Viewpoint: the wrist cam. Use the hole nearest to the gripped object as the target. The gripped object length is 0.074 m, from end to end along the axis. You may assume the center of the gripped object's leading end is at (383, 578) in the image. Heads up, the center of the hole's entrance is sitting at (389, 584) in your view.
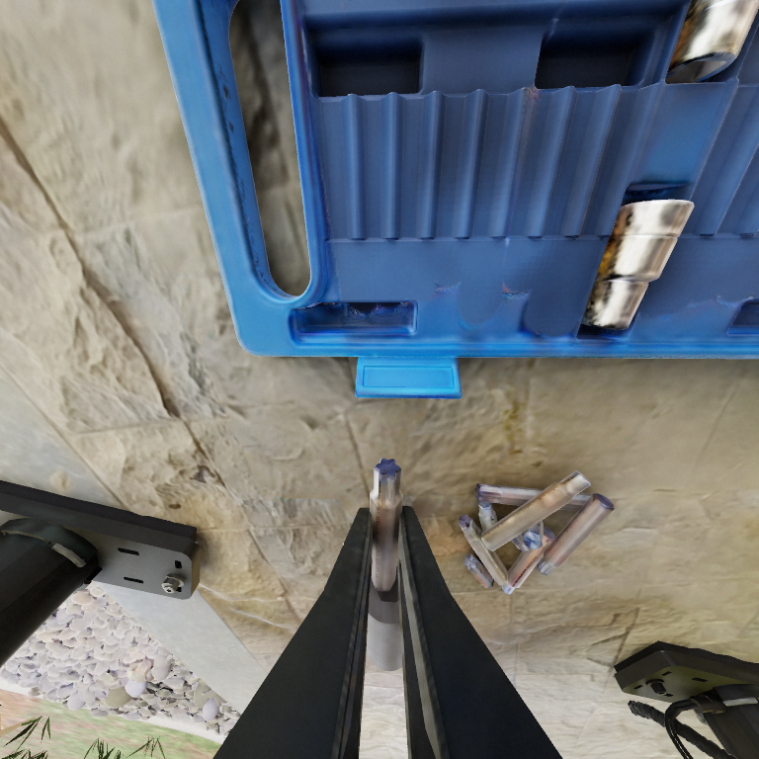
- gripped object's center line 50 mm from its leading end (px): (385, 514)
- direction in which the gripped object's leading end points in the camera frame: [-0.01, 0.86, 0.51]
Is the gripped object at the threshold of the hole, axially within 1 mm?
yes
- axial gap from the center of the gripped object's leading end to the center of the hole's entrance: 0.8 mm
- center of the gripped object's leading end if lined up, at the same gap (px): (389, 583)
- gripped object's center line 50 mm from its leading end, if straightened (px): (382, 500)
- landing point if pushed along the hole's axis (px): (383, 579)
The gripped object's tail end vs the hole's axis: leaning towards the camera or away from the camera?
towards
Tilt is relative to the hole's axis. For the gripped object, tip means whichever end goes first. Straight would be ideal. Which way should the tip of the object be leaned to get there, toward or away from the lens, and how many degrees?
Toward the lens, 6°
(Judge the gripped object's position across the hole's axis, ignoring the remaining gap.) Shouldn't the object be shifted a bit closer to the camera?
Yes
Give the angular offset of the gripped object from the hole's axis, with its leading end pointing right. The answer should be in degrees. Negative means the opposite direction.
-1
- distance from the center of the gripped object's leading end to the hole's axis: 3.4 mm
